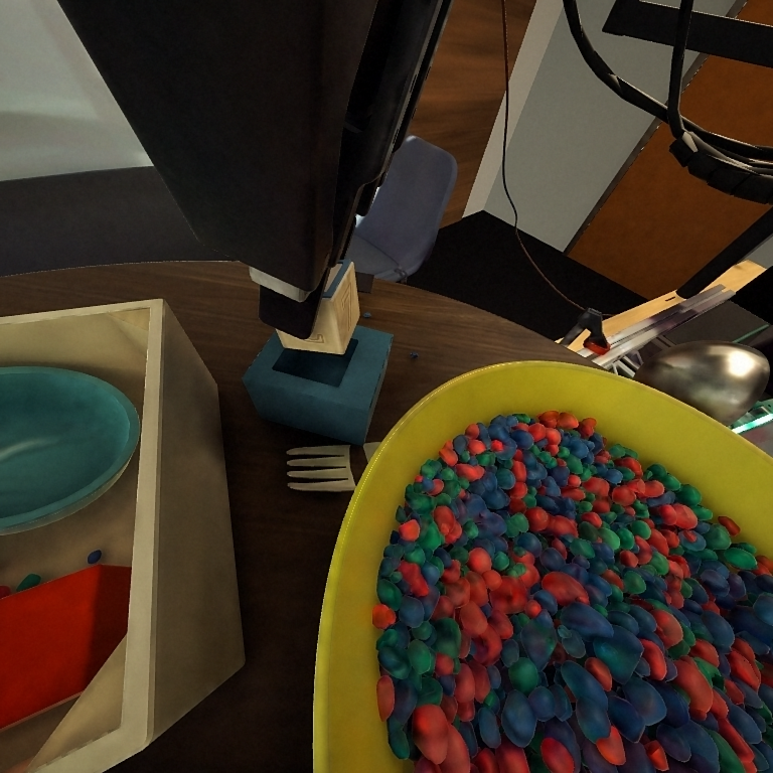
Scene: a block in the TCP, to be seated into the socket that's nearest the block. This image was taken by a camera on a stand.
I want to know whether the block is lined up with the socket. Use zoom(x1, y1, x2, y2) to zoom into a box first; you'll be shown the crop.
zoom(210, 220, 410, 420)
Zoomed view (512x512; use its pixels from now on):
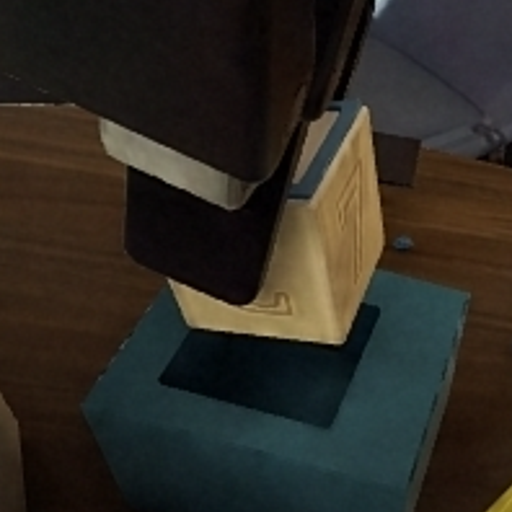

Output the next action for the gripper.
Tilt the block's upper end 9 degrees to the right and 4 degrees toward the viewer, pivoting on its lower end. Turn it 2 degrees clockwise, as seen from its upper end. Shift the block 3.7 mm to the left and 6.3 mm toward the viewer. Then push it straight in.

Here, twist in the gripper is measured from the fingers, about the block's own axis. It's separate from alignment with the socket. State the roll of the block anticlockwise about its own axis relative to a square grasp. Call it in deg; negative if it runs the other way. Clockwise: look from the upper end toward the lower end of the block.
0

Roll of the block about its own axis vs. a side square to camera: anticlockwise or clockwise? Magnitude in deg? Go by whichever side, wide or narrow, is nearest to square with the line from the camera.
28 degrees clockwise
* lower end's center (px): (291, 284)
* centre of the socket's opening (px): (276, 342)
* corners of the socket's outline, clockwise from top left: (229, 267), (382, 307), (331, 430), (155, 383)
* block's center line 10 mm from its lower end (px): (280, 242)
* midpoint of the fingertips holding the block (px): (238, 218)
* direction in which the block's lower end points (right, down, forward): [0.02, 0.62, 0.78]

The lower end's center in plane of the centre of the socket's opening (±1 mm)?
no
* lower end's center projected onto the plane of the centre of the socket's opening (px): (293, 318)
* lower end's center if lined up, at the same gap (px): (273, 308)
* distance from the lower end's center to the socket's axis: 7.3 mm
